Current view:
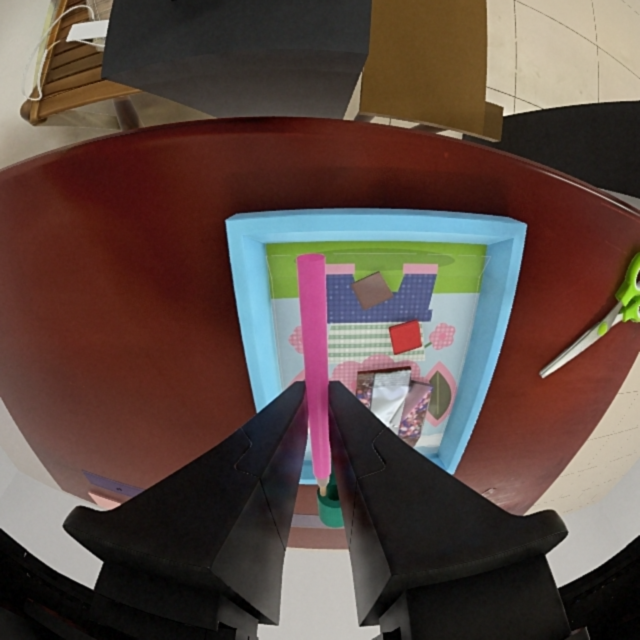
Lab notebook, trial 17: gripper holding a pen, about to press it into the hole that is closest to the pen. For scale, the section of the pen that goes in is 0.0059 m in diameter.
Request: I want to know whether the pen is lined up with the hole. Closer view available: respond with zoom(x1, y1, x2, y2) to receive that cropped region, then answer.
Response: zoom(270, 440, 370, 540)
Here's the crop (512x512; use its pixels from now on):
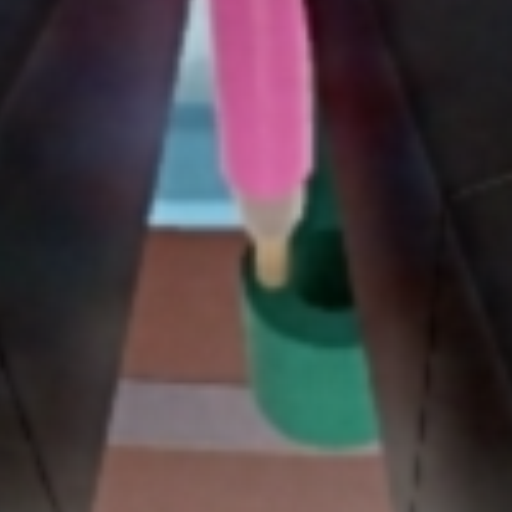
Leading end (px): (273, 275)
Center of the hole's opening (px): (336, 269)
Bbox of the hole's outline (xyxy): [285, 227, 388, 311]
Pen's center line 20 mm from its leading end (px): (266, 156)
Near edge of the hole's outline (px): (338, 311)
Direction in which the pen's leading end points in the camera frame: [0.04, 0.88, 0.47]

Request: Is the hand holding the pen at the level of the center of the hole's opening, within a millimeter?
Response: Yes
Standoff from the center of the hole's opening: 0.7 mm
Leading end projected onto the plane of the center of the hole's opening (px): (273, 279)
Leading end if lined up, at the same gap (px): (336, 265)

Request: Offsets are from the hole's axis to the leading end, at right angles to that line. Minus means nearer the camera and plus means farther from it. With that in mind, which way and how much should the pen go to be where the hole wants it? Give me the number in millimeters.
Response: +0.9 mm

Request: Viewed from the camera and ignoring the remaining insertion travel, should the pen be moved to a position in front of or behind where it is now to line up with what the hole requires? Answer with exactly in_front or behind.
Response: behind

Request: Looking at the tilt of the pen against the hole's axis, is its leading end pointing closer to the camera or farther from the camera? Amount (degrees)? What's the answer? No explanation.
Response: 0°

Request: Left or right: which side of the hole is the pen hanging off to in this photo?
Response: left

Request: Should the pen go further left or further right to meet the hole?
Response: right
